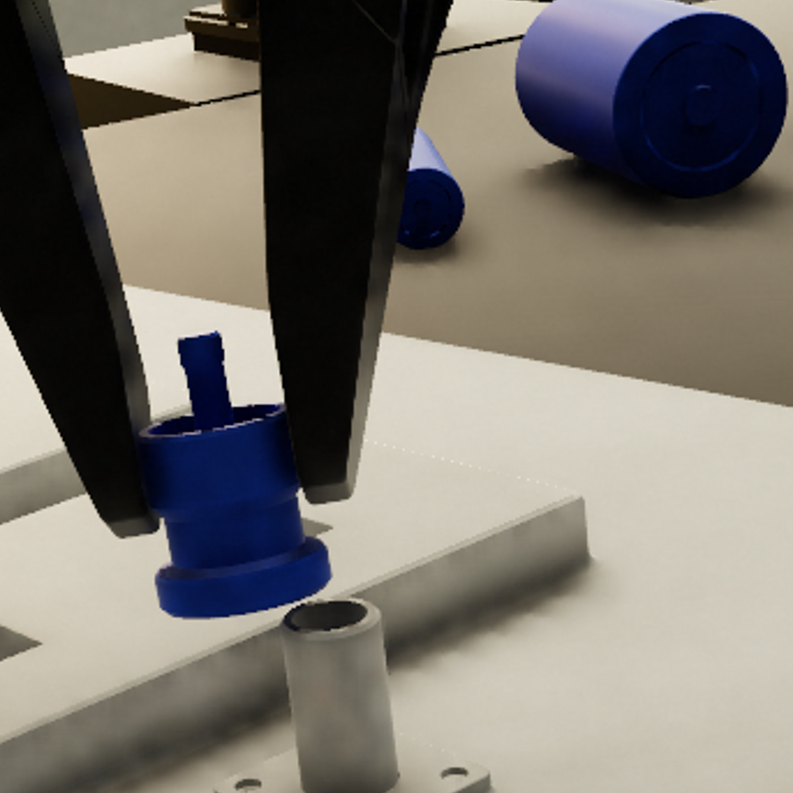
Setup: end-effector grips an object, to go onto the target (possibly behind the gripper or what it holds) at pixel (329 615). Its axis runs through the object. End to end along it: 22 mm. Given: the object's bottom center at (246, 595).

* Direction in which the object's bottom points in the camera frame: [0.19, 0.96, 0.19]
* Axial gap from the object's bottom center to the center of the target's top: 2 mm
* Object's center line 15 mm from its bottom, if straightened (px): (223, 423)
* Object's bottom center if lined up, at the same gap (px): (326, 592)
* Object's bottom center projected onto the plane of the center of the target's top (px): (249, 618)

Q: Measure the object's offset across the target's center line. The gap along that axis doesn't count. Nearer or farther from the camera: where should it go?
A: nearer

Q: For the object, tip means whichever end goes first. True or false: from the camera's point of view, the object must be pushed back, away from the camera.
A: False

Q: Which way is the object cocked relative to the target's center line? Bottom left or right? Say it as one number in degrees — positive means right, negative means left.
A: 2.8

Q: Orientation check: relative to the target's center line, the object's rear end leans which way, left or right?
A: Left

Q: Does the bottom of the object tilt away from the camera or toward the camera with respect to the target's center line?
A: Toward

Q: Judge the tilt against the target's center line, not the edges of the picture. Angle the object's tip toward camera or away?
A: away
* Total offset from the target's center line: 7 mm
